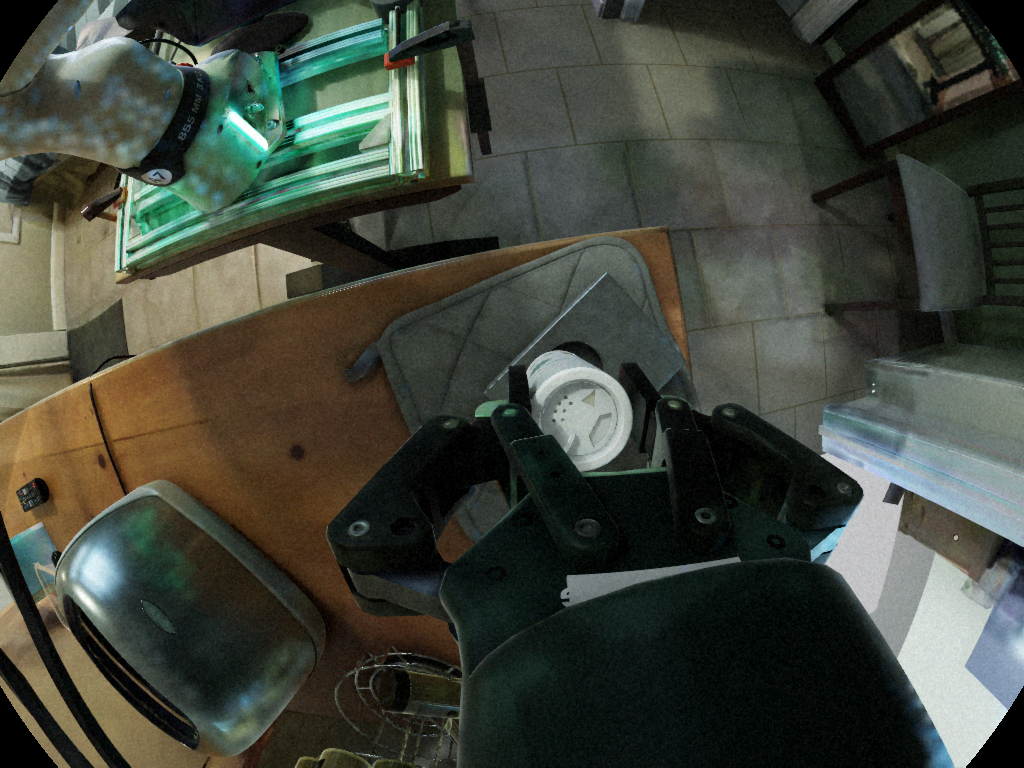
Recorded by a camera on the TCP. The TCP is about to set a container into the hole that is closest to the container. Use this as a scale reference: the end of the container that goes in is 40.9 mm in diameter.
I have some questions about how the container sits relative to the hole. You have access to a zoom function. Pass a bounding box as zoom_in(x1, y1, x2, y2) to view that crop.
zoom_in(450, 300, 620, 470)
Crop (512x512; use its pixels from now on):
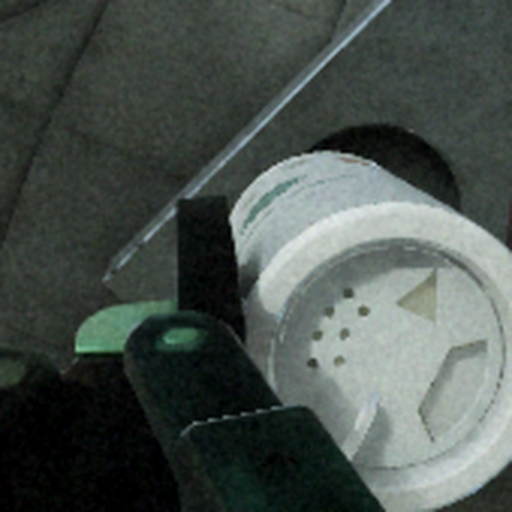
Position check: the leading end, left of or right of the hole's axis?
Left
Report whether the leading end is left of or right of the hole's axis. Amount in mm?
13.8 mm left
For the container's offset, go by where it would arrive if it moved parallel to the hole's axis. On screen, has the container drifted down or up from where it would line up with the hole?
Down
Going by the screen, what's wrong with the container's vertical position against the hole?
It's low
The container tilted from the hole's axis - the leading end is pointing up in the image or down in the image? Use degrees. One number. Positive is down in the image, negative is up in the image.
-1
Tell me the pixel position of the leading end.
[326, 255]
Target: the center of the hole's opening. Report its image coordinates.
[375, 226]
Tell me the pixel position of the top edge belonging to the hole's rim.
[376, 123]
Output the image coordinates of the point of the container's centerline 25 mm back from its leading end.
[340, 279]
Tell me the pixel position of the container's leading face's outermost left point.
[222, 255]
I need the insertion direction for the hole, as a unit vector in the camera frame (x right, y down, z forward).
[0.01, -0.15, 0.99]
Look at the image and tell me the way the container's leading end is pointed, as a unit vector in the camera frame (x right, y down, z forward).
[0.01, -0.17, 0.99]
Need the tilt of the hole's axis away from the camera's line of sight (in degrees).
11
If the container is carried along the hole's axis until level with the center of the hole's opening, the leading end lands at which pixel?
[312, 235]
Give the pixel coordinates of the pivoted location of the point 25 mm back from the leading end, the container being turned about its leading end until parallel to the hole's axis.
[340, 277]
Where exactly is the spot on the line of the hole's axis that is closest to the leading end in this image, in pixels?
[395, 245]
